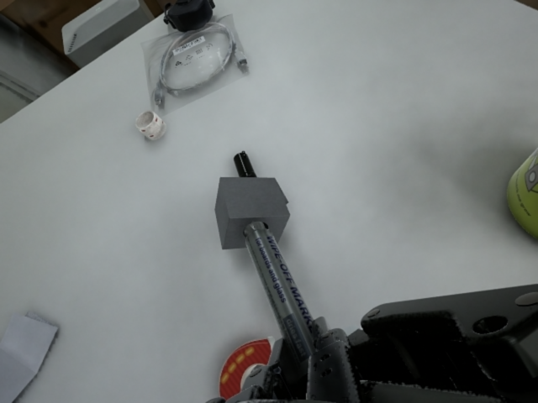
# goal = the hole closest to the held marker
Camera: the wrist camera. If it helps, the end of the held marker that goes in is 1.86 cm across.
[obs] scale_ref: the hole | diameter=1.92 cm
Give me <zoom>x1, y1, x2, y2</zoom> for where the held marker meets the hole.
<zoom>180, 190, 330, 340</zoom>
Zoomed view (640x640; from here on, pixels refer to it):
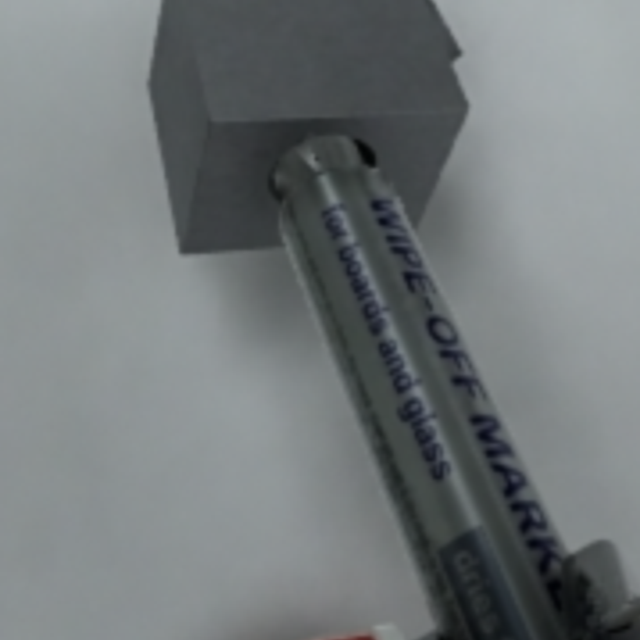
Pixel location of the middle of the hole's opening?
(322, 173)
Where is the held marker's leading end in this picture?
(305, 138)
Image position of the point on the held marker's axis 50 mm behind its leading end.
(421, 402)
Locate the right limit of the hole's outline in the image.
(376, 157)
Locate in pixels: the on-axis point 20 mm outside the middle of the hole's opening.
(351, 270)
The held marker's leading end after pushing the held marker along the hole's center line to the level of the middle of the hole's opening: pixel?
(303, 131)
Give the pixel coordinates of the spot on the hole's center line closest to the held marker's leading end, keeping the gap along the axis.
(324, 180)
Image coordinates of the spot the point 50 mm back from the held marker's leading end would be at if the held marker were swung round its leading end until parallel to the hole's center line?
(387, 418)
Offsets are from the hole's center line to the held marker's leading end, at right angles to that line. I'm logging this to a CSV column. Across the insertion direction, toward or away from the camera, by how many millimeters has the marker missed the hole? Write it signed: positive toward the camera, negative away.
12.9
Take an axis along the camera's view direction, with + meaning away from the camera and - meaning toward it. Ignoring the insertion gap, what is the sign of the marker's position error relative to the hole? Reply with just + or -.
-
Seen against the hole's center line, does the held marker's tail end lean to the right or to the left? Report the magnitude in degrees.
right, 5.7°
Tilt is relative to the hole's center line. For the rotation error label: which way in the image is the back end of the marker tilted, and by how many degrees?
Right, 5.7°
